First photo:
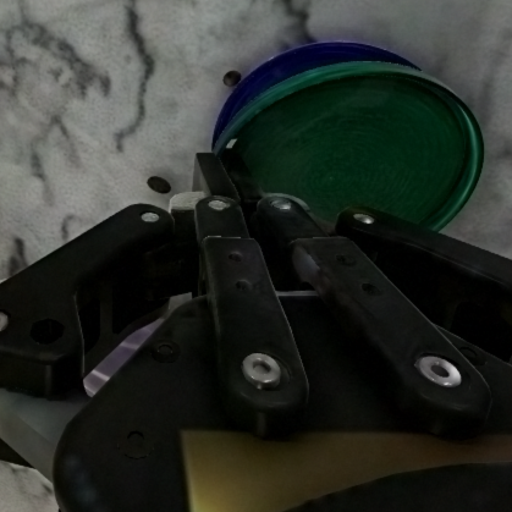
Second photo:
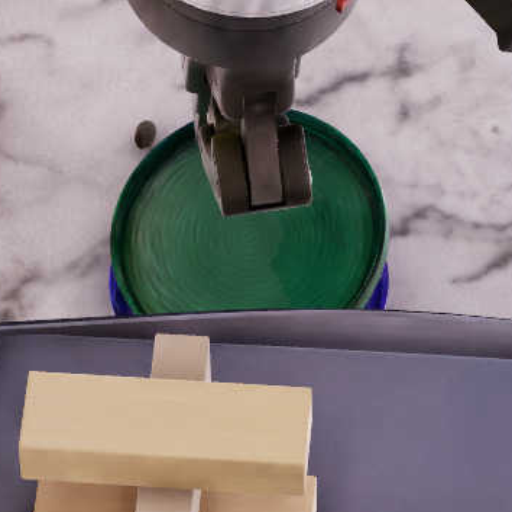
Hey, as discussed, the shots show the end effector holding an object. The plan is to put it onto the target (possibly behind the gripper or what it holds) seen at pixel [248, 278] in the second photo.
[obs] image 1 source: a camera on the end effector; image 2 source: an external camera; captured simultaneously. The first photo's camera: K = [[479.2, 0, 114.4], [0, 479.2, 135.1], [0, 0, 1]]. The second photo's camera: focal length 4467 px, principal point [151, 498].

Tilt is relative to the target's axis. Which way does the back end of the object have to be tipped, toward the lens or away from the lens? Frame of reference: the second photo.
Away from the lens
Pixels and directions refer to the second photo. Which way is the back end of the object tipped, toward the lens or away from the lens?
Toward the lens
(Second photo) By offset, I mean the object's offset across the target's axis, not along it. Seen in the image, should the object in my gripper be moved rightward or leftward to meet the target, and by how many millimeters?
Leftward, 1.3 mm
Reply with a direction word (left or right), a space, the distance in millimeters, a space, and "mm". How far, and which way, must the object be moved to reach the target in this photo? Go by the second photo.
left 1.3 mm
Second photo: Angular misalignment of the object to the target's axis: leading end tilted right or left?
Right
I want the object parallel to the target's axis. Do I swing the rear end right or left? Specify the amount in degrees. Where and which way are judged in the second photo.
Right, 13.0 degrees
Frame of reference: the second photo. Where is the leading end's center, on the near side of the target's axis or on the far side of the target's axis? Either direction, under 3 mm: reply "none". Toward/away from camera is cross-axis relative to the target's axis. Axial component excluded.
none
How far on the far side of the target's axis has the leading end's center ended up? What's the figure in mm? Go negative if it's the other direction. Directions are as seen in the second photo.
0.1
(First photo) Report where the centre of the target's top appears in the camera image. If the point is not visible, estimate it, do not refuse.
[326, 157]
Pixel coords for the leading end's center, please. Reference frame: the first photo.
[331, 174]
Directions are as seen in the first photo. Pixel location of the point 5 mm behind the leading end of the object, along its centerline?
[334, 183]
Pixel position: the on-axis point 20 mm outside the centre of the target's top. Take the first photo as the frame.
[330, 178]
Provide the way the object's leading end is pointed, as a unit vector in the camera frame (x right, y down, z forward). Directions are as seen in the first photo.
[0.10, -0.57, 0.82]
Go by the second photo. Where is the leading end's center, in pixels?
[252, 240]
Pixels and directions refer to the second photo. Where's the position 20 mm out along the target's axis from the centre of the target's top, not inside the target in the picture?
[247, 239]
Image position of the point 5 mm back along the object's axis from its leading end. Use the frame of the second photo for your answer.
[248, 234]
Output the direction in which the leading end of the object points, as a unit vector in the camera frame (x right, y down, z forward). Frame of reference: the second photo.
[0.25, 0.33, 0.91]
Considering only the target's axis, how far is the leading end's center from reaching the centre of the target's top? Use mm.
19.1 mm
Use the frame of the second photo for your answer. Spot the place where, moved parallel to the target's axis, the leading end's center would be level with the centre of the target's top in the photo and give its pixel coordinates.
[252, 278]
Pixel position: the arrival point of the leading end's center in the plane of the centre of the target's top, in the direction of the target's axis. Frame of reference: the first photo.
[326, 154]
